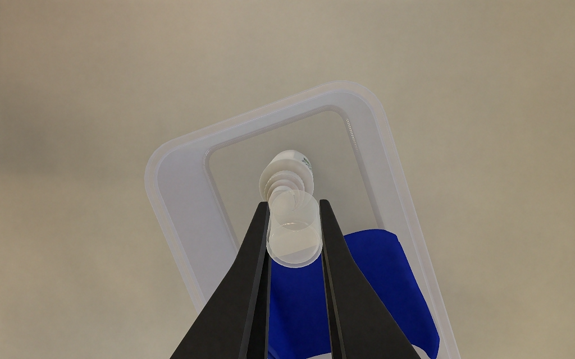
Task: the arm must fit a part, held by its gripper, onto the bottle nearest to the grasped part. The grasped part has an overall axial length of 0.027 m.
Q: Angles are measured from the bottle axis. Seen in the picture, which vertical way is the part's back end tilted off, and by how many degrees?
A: Down, 14°
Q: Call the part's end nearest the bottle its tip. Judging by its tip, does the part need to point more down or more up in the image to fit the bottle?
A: down
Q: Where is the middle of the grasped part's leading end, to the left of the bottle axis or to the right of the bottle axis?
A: Right
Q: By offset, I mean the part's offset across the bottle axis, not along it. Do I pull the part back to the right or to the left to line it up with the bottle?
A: left
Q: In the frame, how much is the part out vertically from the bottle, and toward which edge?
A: 2.5 mm, toward the top edge
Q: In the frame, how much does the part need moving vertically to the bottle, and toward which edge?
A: 2.5 mm, toward the bottom edge
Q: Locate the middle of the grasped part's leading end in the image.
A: (295, 211)
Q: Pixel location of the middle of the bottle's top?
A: (281, 203)
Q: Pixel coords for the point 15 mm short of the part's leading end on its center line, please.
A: (294, 229)
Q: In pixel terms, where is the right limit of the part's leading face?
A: (319, 211)
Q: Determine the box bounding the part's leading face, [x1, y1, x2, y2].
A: [270, 189, 319, 231]
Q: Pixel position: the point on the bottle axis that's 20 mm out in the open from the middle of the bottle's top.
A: (278, 213)
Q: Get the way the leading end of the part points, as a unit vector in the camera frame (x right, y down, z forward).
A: [0.03, -0.40, 0.92]
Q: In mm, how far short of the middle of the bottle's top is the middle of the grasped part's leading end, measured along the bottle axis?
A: Unclear when looking along the axis: roughly 11 to 30 mm. A look from the side would help.
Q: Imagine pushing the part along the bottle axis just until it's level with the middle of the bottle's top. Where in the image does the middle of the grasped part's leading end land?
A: (296, 198)
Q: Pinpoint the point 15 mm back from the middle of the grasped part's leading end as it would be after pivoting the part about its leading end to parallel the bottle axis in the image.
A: (294, 220)
